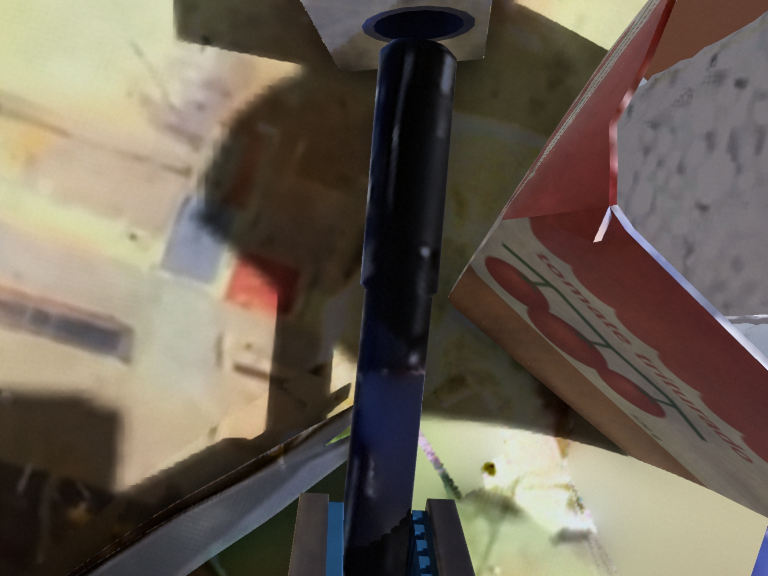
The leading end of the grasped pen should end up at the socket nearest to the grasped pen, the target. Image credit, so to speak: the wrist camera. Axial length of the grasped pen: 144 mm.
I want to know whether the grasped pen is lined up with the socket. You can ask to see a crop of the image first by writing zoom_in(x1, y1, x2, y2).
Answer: zoom_in(250, 0, 690, 440)
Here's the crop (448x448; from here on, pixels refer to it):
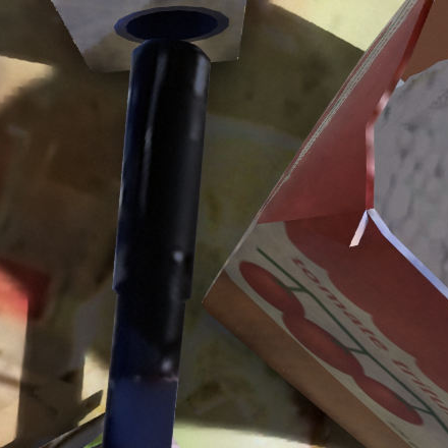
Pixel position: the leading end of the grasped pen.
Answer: [171, 47]
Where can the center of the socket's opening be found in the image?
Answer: [171, 26]
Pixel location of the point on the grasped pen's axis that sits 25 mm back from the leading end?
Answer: [160, 168]
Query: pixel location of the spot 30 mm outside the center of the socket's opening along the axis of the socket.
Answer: [179, 165]
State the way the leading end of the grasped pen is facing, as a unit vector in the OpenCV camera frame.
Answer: [0.09, -1.00, 0.00]
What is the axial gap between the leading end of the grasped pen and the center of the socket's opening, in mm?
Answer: 7 mm
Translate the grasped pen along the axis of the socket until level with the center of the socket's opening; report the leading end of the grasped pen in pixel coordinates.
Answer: [170, 13]
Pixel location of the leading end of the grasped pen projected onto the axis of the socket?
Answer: [173, 58]
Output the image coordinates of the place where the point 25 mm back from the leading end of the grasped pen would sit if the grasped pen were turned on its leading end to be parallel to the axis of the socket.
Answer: [178, 168]
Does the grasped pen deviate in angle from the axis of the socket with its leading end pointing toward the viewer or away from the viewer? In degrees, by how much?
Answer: away, 1°
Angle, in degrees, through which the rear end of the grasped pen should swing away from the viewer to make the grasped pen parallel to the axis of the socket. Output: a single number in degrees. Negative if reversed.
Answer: 1
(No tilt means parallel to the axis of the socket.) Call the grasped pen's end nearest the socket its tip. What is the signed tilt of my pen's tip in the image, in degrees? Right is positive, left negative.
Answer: 8°
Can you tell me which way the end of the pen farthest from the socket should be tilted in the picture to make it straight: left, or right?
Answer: Right
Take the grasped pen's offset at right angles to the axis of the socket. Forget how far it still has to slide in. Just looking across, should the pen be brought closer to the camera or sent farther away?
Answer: farther away
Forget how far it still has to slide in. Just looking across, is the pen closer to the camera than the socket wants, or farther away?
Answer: closer
